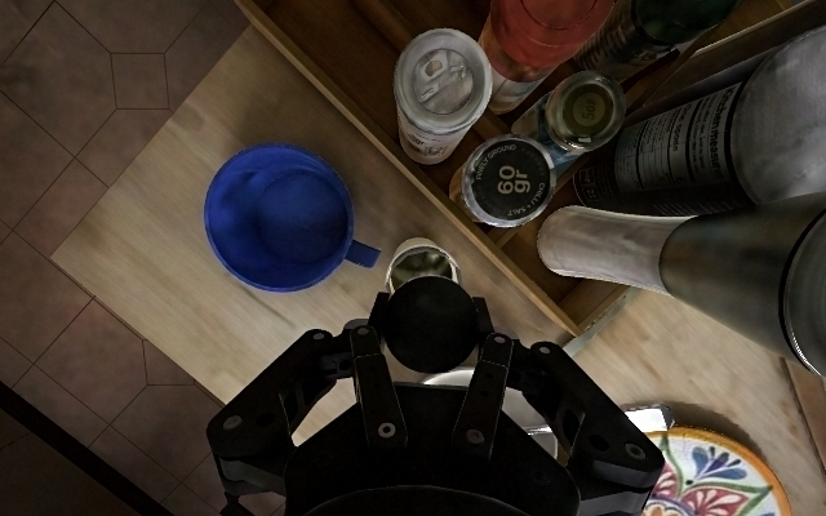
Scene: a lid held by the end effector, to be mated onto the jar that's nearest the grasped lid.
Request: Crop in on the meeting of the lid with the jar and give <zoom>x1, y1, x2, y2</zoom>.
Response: <zoom>340, 220, 550, 430</zoom>
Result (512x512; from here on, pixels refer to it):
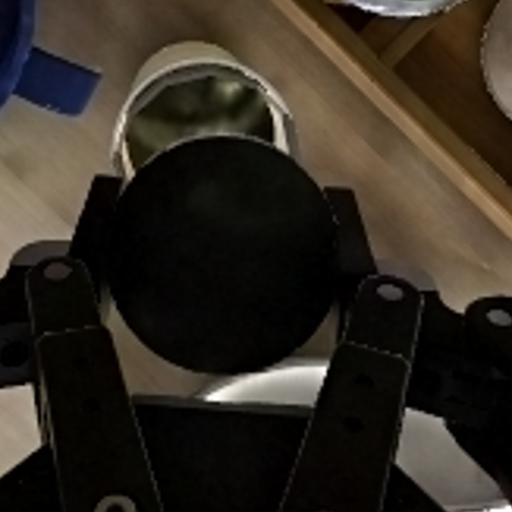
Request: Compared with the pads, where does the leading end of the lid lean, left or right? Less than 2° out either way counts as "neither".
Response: neither
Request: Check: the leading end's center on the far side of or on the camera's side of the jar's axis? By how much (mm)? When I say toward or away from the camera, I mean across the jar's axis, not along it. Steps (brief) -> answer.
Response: Leading end at x=221, y=243, jar at x=208, y=165
Gap along the axis ≈ 6.8 mm
Pushed straight on, it lands at x=219, y=234
Its miss has a component of 69.5 px away from the camera
Scale that way ≈ 4.1 px/mm
Offset = 69.5 / 4.1 = 17.0 mm
Answer: 17.0 mm to the far side
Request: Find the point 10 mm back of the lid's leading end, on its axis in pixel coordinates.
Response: x=221, y=252
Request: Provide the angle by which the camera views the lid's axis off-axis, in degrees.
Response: 11
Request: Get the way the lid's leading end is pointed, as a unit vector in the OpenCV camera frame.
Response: [0.04, -0.01, 1.00]
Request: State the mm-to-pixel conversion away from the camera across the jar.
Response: 4.1
